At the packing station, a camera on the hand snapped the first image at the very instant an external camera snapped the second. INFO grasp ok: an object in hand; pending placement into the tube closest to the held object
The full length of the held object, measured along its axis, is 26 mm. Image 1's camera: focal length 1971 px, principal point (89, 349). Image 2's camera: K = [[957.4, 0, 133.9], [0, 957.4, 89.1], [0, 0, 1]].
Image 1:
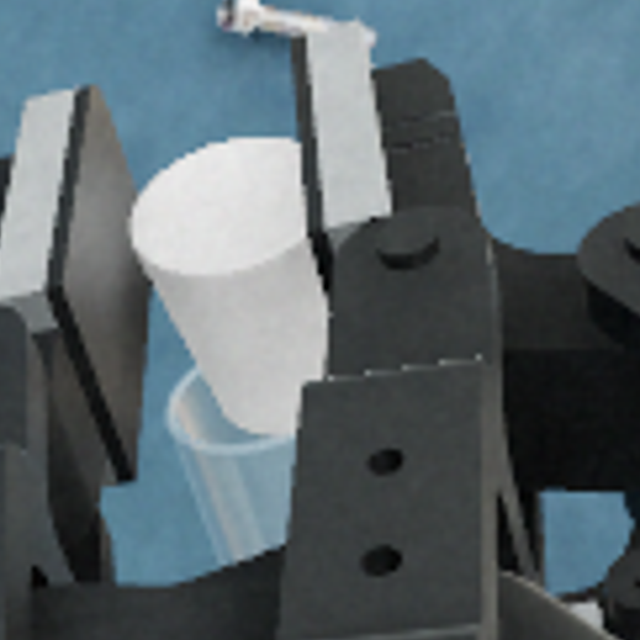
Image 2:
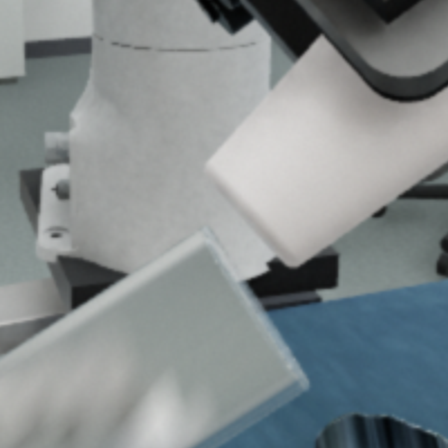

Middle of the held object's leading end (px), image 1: (290, 388)
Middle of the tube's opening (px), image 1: (255, 388)
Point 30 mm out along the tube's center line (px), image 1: (178, 158)
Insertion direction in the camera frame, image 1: [0.31, 0.80, 0.51]
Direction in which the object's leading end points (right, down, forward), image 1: [0.29, 0.71, 0.64]
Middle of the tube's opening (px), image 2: (258, 303)
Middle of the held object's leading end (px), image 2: (246, 219)
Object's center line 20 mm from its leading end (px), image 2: (378, 101)
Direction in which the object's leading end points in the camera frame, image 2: [-0.75, 0.66, -0.05]
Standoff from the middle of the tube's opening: 0.40 cm
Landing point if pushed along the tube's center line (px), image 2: (216, 238)
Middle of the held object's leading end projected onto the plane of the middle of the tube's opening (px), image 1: (300, 417)

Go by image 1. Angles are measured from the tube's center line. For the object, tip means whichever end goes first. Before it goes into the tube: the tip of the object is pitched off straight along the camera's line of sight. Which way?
Away from the lens

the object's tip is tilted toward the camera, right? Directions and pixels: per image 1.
no

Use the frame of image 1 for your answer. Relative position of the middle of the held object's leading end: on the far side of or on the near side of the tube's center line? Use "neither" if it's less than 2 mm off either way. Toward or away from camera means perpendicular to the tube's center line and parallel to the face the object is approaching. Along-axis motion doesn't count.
Near side
